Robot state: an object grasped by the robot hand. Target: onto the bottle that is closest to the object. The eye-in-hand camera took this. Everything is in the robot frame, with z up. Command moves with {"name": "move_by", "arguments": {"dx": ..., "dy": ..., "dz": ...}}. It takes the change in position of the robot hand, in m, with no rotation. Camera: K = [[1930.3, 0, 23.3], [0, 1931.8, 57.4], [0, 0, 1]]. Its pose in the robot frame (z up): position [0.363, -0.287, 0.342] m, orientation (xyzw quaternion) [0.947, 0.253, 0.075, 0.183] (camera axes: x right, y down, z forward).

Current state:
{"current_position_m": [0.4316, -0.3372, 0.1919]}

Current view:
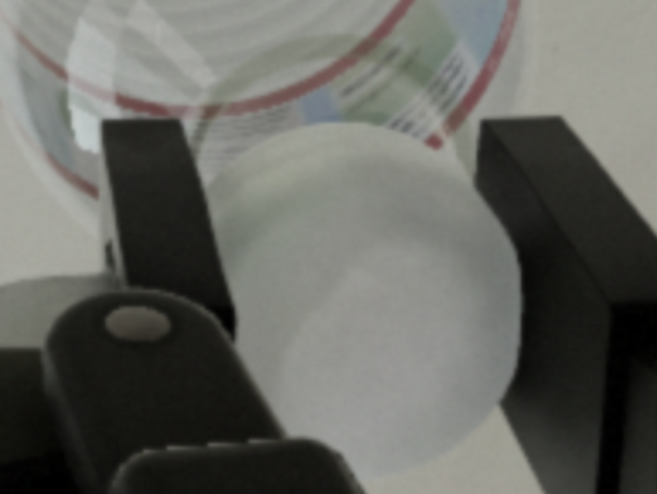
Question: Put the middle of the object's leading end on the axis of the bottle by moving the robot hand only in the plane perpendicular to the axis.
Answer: {"name": "move_by", "arguments": {"dx": 0.0004, "dy": 0.0034, "dz": 0.0000}}
